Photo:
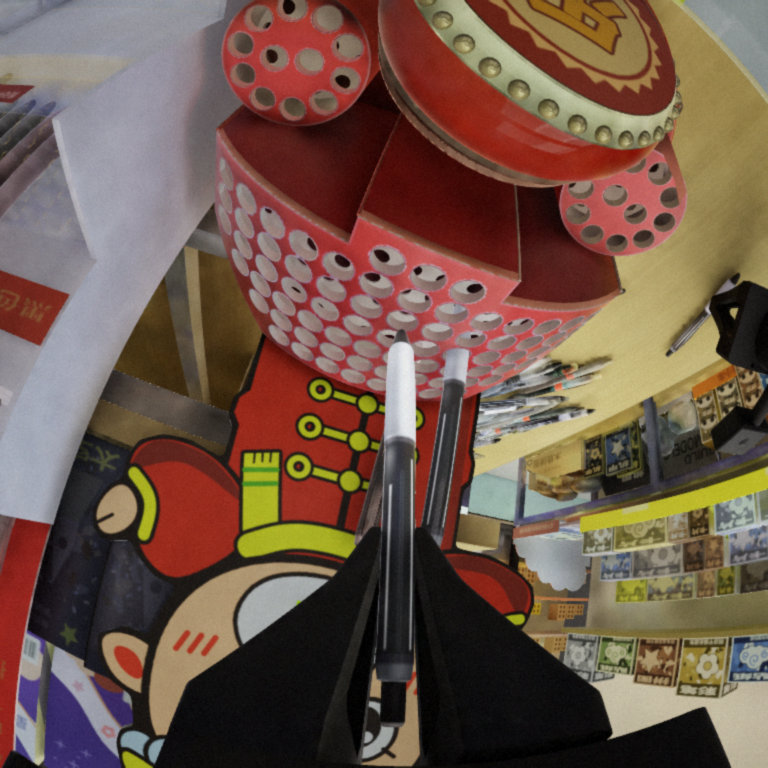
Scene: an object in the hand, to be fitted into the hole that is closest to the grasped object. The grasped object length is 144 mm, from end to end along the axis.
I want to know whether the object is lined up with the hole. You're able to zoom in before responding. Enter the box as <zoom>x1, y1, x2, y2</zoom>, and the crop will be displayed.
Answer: <zoom>350, 300, 460, 410</zoom>
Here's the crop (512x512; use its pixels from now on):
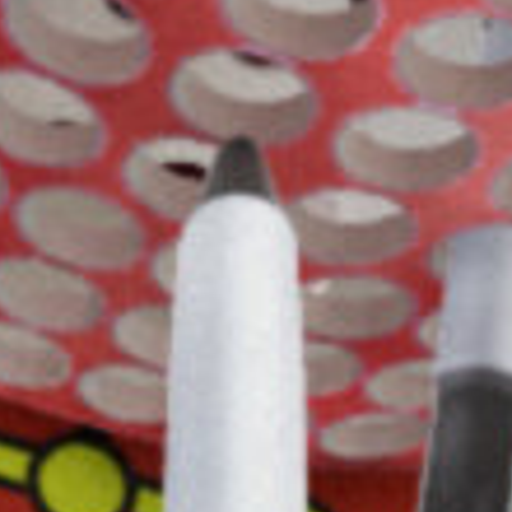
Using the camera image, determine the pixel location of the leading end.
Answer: (238, 145)
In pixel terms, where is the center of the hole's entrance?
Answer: (241, 98)
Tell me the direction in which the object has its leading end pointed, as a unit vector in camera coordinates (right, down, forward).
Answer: [0.04, -0.74, 0.67]
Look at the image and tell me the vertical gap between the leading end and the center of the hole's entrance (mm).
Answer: 3.1 mm
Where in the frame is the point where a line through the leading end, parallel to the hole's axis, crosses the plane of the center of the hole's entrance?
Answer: (244, 118)
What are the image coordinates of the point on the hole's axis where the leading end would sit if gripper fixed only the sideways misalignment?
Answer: (236, 124)
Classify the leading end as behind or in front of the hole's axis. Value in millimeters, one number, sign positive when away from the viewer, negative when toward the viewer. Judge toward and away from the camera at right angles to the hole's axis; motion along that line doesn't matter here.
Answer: 3.0
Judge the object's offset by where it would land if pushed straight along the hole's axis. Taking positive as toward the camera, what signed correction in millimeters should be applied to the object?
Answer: +3.0 mm
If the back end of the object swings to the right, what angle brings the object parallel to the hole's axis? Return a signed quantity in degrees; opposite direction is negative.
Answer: -7
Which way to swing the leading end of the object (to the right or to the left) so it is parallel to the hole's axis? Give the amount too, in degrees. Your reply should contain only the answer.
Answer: right, 7 degrees
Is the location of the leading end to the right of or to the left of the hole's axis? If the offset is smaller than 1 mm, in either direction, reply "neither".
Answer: neither
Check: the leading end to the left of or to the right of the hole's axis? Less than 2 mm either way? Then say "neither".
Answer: neither
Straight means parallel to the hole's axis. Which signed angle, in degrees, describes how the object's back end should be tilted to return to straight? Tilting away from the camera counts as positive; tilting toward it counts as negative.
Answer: +14°
